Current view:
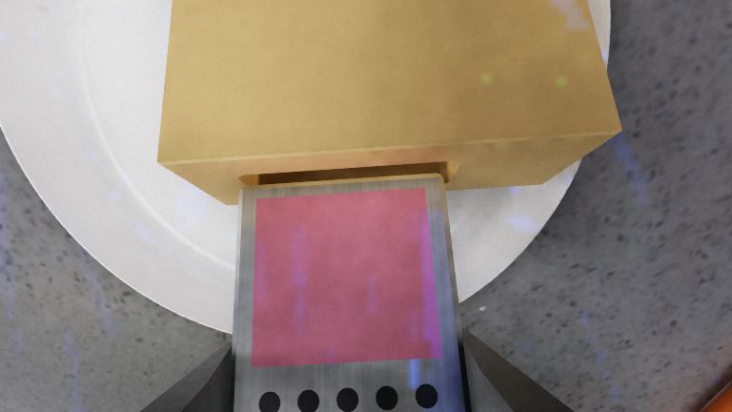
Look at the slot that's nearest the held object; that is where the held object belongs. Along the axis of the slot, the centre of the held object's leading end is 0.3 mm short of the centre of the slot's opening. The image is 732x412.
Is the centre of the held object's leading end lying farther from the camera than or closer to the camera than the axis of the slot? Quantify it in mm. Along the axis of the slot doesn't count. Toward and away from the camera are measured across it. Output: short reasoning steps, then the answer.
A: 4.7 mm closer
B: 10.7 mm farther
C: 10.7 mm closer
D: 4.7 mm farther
Leading end at (343, 187), slot at (351, 180)
Gap along the axis ≈ 0.3 mm
Pushed straight in, it lands at (343, 186)
Its miss has a component of 5.8 px farther from the camera
Scale that way ≈ 1.24 px/mm
Offset = 5.8 / 1.24 = 4.7 mm
=> D

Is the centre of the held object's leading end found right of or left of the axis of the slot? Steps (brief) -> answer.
Leading end at (343, 187), slot at (351, 180)
Gap along the axis ≈ 0.3 mm
Pushed straight in, it lands at (343, 186)
Its miss has a component of 8.6 px left
Scale that way ≈ 3.92 px/mm
Offset = 8.6 / 3.92 = 2.2 mm
=> Left
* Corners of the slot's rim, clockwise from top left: (234, 175), (463, 160), (447, 184), (259, 197)
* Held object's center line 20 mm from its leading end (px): (346, 264)
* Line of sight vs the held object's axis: 72°
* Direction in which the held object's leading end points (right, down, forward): [-0.05, -0.96, 0.26]
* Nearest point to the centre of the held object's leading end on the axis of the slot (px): (351, 181)
